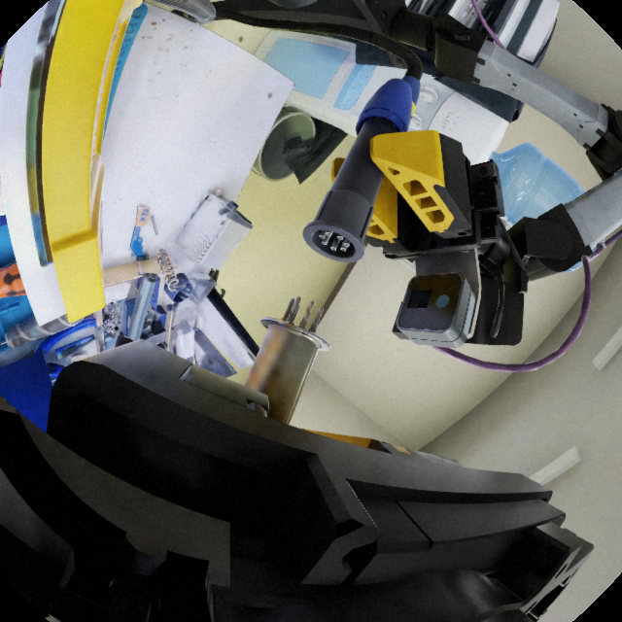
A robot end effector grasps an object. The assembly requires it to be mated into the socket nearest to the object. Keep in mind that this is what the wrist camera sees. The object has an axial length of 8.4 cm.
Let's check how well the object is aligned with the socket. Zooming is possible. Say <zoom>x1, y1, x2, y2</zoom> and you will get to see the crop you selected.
<zoom>180, 140, 480, 440</zoom>
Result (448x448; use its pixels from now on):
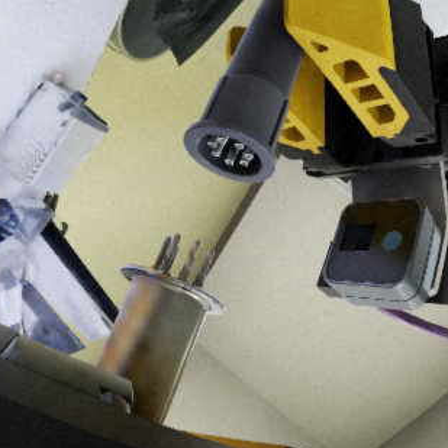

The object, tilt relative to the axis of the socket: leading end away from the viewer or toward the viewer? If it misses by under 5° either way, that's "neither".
neither

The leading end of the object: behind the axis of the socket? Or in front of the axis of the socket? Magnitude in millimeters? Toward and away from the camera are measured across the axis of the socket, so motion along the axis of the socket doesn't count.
6.6 mm in front

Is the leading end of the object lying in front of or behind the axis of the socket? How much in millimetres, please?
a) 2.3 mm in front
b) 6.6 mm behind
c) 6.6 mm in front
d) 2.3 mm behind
c
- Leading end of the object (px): (191, 245)
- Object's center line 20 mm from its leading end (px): (162, 315)
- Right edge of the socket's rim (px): (260, 170)
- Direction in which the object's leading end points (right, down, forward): [0.36, -0.89, 0.28]
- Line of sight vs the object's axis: 73°
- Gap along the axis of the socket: 32.4 mm
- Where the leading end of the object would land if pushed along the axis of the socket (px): (232, 146)
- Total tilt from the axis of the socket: 2°
